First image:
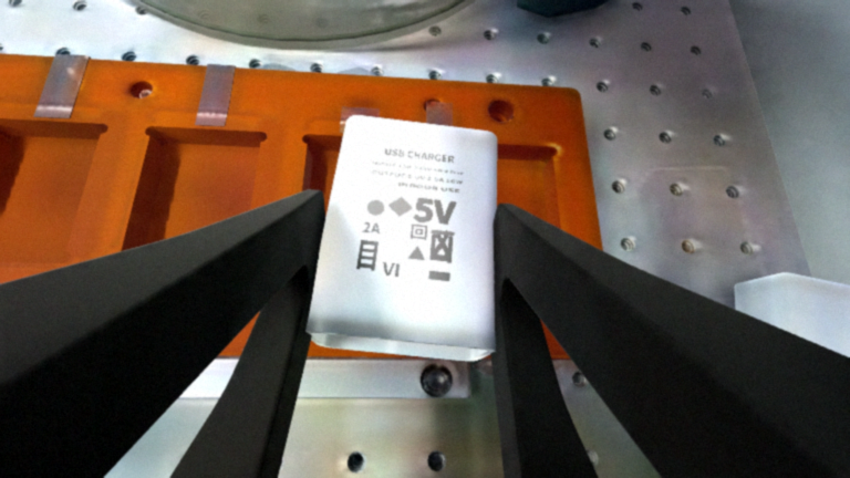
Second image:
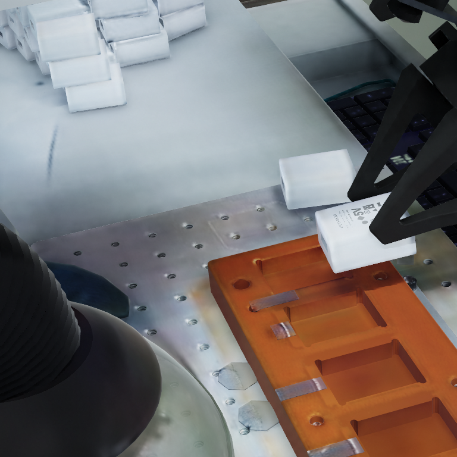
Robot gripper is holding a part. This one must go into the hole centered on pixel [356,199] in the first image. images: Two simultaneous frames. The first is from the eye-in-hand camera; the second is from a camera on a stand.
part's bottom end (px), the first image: (408, 256)
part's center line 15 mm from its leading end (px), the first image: (411, 233)
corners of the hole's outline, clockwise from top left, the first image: (302, 133), (416, 139), (414, 272), (287, 269)
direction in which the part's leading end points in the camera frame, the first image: [-0.08, 0.36, 0.93]
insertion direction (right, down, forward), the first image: [-0.09, 0.31, 0.95]
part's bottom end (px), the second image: (366, 249)
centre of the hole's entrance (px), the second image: (334, 316)
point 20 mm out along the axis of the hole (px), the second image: (332, 287)
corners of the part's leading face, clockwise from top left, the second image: (318, 242), (396, 223), (416, 255), (334, 275)
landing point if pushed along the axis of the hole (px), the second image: (368, 289)
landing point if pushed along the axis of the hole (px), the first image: (403, 280)

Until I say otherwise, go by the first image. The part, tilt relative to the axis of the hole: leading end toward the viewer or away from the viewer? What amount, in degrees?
3° toward

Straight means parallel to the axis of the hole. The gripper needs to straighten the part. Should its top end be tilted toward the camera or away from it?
toward

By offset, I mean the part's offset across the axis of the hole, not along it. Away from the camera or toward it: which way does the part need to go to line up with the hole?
away

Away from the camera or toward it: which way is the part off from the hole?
toward

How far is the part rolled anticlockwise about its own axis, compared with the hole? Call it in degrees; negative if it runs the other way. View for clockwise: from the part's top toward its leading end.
-5

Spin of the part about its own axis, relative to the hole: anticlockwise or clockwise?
clockwise

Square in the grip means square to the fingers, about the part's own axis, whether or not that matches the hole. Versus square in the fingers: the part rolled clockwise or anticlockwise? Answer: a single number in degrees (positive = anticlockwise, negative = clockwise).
-2

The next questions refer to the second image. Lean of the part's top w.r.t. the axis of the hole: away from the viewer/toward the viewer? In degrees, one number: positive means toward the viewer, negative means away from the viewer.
2

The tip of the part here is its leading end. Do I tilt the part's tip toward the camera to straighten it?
Yes.
